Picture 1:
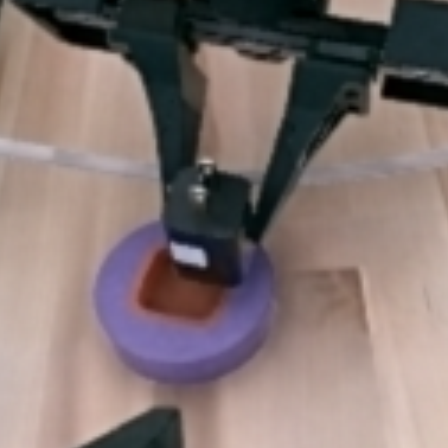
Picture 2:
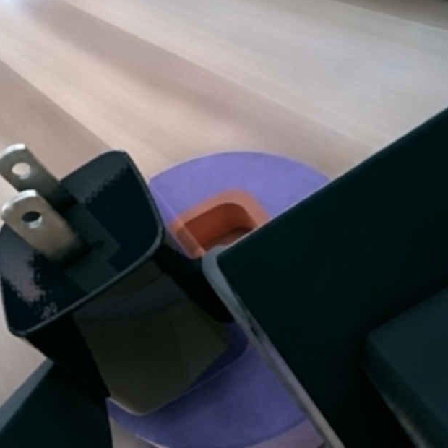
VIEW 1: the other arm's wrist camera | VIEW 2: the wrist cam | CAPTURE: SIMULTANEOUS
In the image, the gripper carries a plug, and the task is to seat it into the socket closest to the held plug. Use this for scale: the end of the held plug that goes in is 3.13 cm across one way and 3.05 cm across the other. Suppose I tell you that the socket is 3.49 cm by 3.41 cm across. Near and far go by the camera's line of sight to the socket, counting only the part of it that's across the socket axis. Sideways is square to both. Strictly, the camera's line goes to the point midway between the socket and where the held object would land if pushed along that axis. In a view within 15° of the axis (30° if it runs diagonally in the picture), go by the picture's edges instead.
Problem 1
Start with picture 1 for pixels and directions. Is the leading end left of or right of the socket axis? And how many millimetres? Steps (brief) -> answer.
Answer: Leading end at [215, 254], socket at [183, 282]
Gap along the axis ≈ 7.9 mm
Pushed straight in, it lands at [217, 265]
Its miss has a component of 36.0 px right
Scale that way ≈ 2.36 px/mm
Offset = 36.0 / 2.36 = 15.3 mm
=> 15.3 mm right
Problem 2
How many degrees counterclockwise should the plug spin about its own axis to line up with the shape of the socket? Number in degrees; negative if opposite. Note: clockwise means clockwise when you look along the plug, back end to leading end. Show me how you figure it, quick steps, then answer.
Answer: Across its leading end, its midline runs from [179, 247] to [251, 261]
Matched to the socket, that would run from [180, 246] to [251, 261]
So it's rolled about 1° counterclockwise
=> -1
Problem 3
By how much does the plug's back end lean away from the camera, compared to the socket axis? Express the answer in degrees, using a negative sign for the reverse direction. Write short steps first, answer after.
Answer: If it were straight, the plug would be seen about 38° from end-on
It's seen about 32° from end-on
Its back end leans 38 - 32 = 6° toward the camera, so its leading end points away from the camera
=> -6
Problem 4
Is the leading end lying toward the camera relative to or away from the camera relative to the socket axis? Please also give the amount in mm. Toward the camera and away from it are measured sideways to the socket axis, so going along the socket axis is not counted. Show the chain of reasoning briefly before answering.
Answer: Picture 1: leading end at [215, 254], socket at [183, 282]
Picture 2: leading end at [169, 328], socket at [204, 276]
Let g be the gap along the axis, d the offset away from picture 1's camera, and s the offset to the right in picture 1
s ≈ 15.3 mm
In picture 1 it looks 8.8 mm out along the axis: 0.59 g + 0.81 d - 0.03 s = 8.8
In picture 2 it looks -4.2 mm out along the axis: 0.54 g - 0.8 d - 0.26 s = -4.2
Solving: g = 7.9 mm, d = 5.6 mm
=> 5.6 mm away
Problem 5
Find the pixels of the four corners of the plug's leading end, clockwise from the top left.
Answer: [190, 218], [260, 231], [242, 292], [169, 277]
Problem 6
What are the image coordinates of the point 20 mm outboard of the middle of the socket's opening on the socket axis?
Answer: [177, 254]
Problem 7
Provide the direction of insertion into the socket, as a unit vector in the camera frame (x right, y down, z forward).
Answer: [0.02, 0.58, 0.82]
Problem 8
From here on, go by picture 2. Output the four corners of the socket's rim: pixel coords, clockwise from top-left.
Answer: [122, 259], [236, 192], [306, 297], [166, 374]
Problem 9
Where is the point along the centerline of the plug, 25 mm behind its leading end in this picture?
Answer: [109, 270]
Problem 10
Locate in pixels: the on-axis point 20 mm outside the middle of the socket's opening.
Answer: [172, 235]
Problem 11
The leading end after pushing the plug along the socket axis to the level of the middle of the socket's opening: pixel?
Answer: [182, 341]
